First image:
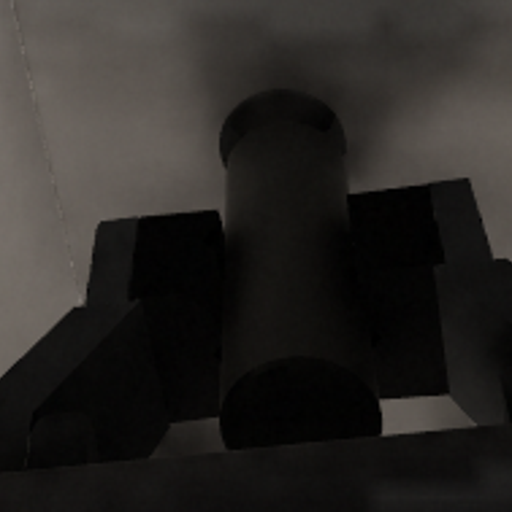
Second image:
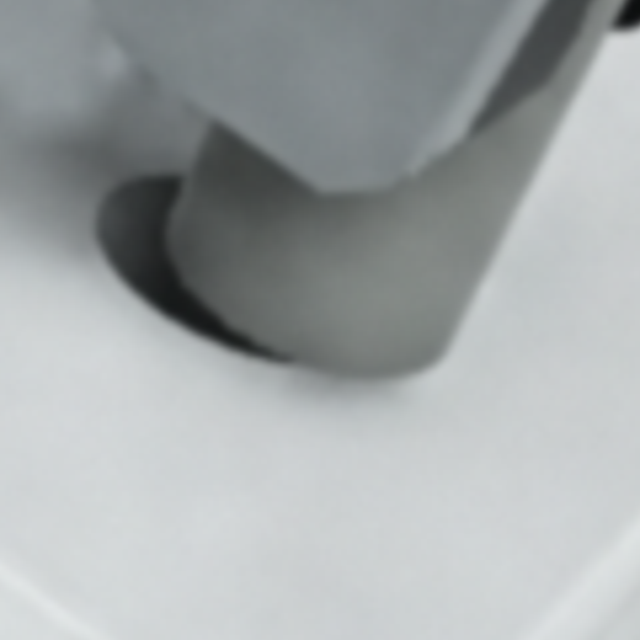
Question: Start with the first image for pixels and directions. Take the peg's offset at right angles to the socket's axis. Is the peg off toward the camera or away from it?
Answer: away
